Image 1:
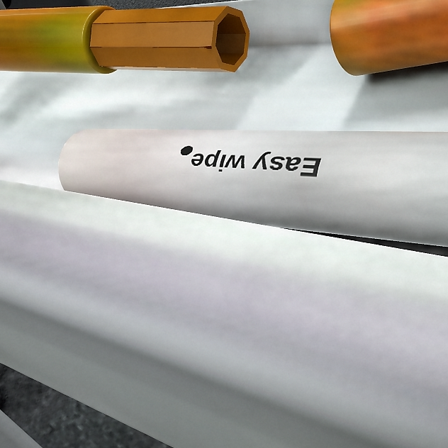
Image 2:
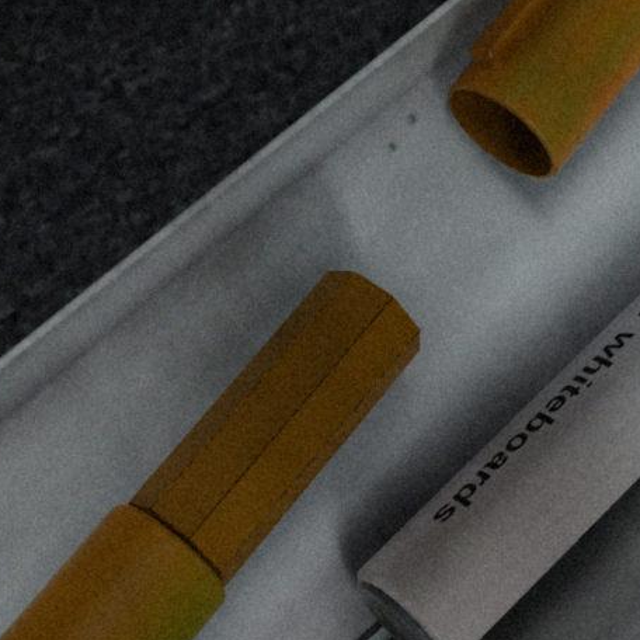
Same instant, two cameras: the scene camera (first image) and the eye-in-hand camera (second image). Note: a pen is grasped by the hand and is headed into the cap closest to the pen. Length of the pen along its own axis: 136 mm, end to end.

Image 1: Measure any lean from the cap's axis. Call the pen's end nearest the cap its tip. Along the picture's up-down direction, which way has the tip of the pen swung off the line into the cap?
Downward

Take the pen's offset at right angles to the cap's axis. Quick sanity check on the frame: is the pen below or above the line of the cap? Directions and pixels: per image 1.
Above

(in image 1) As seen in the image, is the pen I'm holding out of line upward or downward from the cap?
upward

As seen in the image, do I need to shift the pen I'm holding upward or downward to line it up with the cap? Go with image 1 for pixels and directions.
downward

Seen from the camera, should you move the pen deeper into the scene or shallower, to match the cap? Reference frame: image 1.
Deeper

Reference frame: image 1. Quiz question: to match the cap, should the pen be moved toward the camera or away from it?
Away from it
